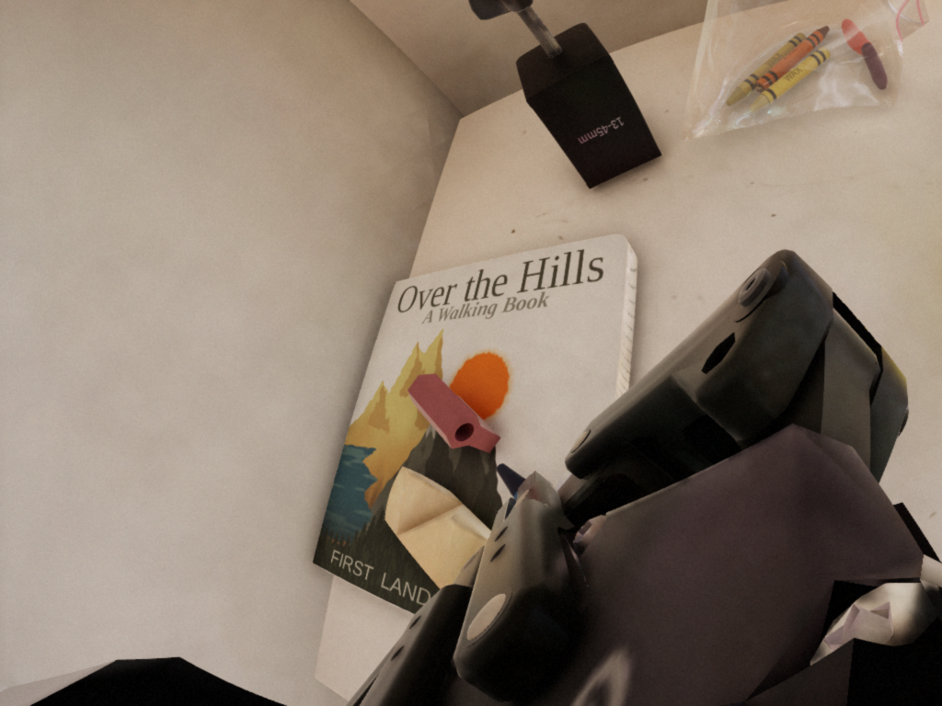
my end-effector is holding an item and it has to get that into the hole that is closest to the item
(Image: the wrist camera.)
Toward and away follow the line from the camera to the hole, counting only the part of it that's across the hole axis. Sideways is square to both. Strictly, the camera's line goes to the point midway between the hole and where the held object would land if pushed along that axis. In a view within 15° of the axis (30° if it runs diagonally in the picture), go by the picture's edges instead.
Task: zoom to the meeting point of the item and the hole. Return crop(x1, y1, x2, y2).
crop(390, 370, 540, 520)
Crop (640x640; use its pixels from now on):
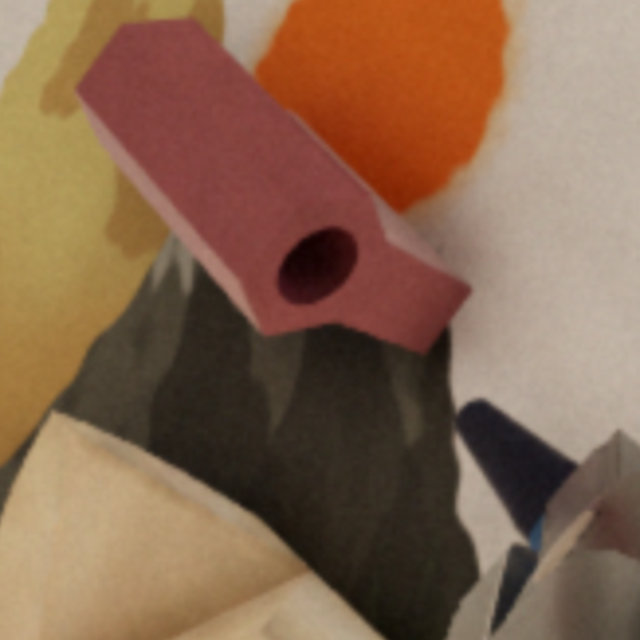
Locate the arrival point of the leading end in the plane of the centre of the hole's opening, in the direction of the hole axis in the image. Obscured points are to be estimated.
(284, 219)
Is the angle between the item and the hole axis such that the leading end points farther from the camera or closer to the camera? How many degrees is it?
closer, 4.8°
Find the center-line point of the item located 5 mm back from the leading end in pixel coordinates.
(506, 452)
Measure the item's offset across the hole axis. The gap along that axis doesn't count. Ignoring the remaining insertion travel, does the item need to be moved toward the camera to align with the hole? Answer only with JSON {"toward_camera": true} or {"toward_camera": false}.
{"toward_camera": false}
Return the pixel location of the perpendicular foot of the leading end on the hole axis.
(498, 457)
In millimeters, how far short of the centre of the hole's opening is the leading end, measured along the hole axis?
29 mm
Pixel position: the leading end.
(468, 412)
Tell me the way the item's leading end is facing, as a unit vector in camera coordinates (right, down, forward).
[-0.56, -0.49, 0.67]
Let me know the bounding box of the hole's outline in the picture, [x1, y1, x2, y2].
[277, 227, 358, 305]
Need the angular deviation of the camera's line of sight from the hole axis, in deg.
49.4°
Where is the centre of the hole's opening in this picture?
(318, 266)
